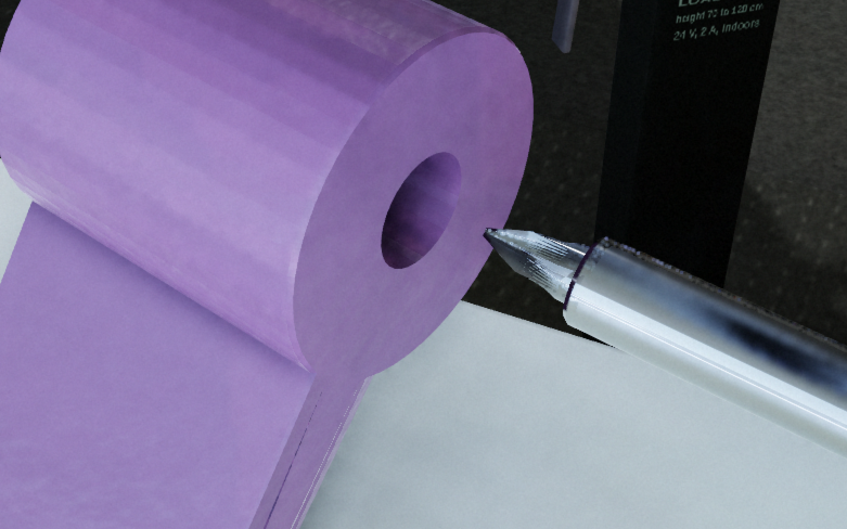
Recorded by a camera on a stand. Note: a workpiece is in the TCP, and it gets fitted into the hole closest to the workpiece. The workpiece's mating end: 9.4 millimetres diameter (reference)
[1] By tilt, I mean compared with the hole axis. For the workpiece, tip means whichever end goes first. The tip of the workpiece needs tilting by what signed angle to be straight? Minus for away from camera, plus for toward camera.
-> -8°
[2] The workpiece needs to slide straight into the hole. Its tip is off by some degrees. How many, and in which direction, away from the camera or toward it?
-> 8 degrees, toward the camera.
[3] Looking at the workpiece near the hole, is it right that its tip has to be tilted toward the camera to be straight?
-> No
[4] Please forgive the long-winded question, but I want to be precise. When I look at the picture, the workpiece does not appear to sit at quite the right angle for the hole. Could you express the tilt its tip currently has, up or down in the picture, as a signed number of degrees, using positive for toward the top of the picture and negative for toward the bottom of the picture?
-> -2°
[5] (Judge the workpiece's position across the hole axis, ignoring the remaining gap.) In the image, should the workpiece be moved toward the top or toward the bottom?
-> Bottom
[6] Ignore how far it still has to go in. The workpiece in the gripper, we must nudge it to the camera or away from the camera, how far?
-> Away from the camera, 4.1 mm.
